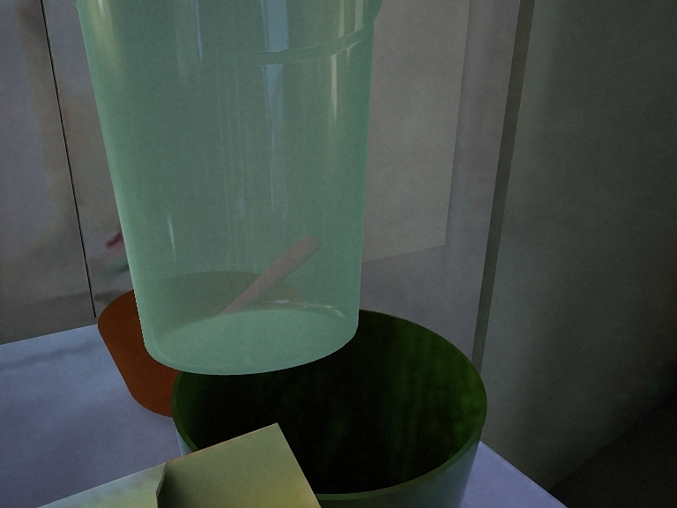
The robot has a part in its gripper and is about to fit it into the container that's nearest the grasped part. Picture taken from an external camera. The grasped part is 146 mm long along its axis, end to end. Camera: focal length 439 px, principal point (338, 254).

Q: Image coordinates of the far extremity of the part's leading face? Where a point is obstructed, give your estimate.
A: (263, 308)
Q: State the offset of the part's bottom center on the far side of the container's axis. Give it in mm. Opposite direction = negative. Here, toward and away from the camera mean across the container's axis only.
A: 6.3
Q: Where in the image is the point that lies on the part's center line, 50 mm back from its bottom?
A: (243, 139)
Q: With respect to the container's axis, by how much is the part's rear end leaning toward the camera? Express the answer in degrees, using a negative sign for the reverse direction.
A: -10
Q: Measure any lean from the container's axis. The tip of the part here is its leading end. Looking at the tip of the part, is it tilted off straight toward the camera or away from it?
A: Toward
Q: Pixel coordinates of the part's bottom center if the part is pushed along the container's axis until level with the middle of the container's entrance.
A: (257, 362)
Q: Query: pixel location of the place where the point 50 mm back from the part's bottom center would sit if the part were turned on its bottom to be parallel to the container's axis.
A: (248, 138)
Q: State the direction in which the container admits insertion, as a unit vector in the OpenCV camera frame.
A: [-0.02, 0.95, 0.32]
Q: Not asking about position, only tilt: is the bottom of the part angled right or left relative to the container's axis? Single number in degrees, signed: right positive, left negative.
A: 2
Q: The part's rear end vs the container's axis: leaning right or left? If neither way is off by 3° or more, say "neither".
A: neither
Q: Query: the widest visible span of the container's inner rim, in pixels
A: 305 px
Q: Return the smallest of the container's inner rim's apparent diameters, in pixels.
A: 185 px
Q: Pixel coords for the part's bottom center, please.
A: (256, 335)
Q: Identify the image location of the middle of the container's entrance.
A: (330, 372)
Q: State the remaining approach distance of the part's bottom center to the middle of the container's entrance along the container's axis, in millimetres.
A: 8.1 mm
